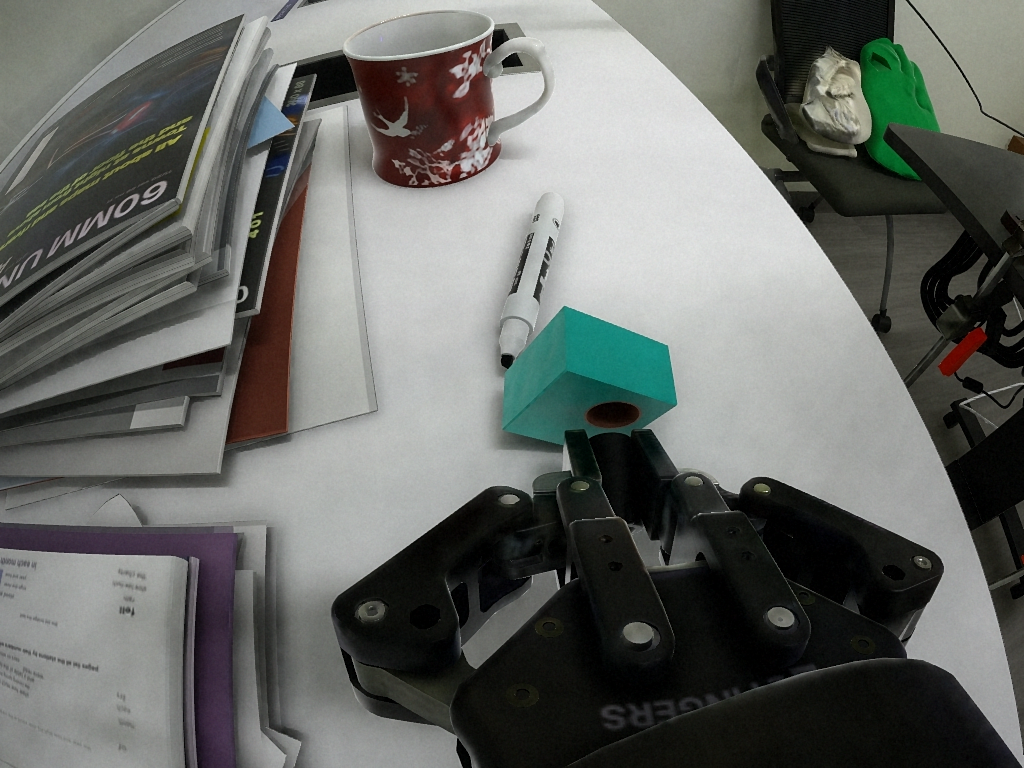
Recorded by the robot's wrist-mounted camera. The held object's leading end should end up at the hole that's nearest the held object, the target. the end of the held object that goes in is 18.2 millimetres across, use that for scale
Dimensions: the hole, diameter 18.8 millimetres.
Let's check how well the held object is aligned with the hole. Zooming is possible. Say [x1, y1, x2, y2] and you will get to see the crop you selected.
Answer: [510, 360, 680, 530]
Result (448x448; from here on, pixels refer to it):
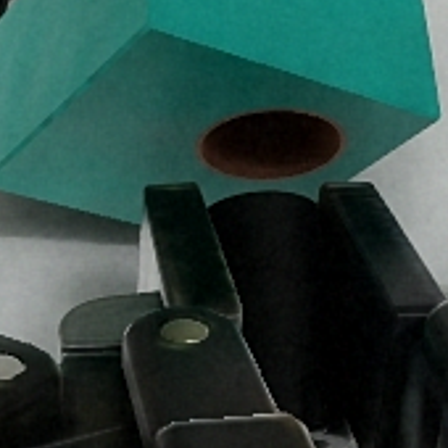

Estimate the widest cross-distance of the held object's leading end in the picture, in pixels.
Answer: 124 px

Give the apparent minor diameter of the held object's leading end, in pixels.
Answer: 49 px

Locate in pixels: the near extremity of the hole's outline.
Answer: (269, 111)

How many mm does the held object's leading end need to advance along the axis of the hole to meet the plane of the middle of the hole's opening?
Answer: 7.8 mm

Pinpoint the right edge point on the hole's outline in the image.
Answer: (341, 141)

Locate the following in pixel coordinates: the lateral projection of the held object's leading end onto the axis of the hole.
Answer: (274, 199)

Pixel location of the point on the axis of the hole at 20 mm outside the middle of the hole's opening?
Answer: (280, 286)

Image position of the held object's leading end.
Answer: (258, 215)

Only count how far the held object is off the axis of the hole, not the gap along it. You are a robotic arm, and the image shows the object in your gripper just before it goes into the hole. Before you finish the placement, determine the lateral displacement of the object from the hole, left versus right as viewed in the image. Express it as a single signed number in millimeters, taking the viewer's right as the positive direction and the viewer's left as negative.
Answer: -2.3 mm

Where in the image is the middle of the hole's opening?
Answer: (271, 146)

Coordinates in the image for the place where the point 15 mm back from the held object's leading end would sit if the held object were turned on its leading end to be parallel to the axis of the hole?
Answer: (264, 320)

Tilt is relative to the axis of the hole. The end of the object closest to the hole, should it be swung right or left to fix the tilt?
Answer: It should be swung right.

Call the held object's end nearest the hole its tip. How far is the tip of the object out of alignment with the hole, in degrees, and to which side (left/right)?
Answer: 2 degrees, left

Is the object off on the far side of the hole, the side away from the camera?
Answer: Yes

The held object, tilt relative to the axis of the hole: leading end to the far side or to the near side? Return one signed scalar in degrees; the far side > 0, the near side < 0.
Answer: -2

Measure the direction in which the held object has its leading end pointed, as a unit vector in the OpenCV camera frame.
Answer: [-0.01, -0.86, 0.51]

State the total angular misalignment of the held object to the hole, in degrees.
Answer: 3°
